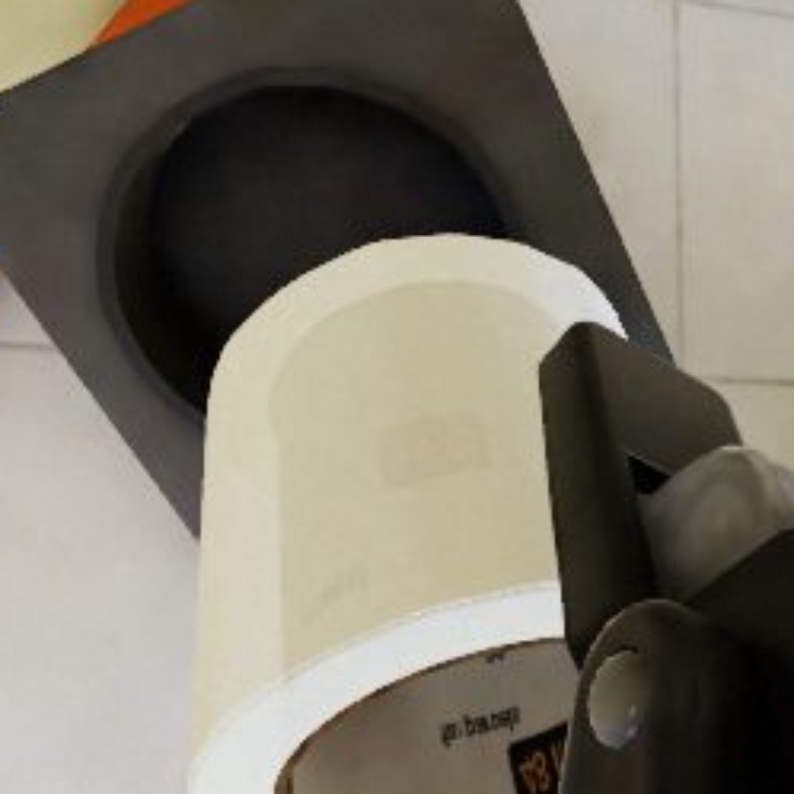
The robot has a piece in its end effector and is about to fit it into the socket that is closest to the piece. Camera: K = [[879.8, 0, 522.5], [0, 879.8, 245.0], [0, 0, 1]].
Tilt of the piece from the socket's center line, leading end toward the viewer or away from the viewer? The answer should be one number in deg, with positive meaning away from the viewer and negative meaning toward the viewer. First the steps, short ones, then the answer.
Leading end at (426, 398)
30 mm back along its center line: (466, 591)
If it were straight, that would be at (418, 537)
The difference has a component of 57.3 px away from the viewer
At about 7.48 px/mm, that's 57.3 / 7.48 = 7.7 mm
Its back end leans asin(7.7 / 30) = 15° that way, so its leading end points toward the viewer
Answer: -15
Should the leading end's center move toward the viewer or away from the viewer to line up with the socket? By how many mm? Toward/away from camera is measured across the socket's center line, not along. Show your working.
Leading end at (426, 398), socket at (316, 280)
Gap along the axis ≈ 16.6 mm
Pushed straight in, it lands at (430, 345)
Its miss has a component of 41.6 px away from the viewer
Scale that way ≈ 5.89 px/mm
Offset = 41.6 / 5.89 = 7.1 mm
Answer: 7.1 mm toward
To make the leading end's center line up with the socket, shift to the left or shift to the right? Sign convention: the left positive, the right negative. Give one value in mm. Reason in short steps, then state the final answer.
Leading end at (426, 398), socket at (316, 280)
Gap along the axis ≈ 16.6 mm
Pushed straight in, it lands at (430, 345)
Its miss has a component of 124.6 px to the right
Scale that way ≈ 6.52 px/mm
Offset = 124.6 / 6.52 = 19.1 mm
Answer: 19.1
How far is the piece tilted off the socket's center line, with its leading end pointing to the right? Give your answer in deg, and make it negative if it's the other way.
-14
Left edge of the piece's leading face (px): (205, 396)
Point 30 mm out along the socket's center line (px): (279, 375)
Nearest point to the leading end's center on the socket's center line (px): (298, 327)
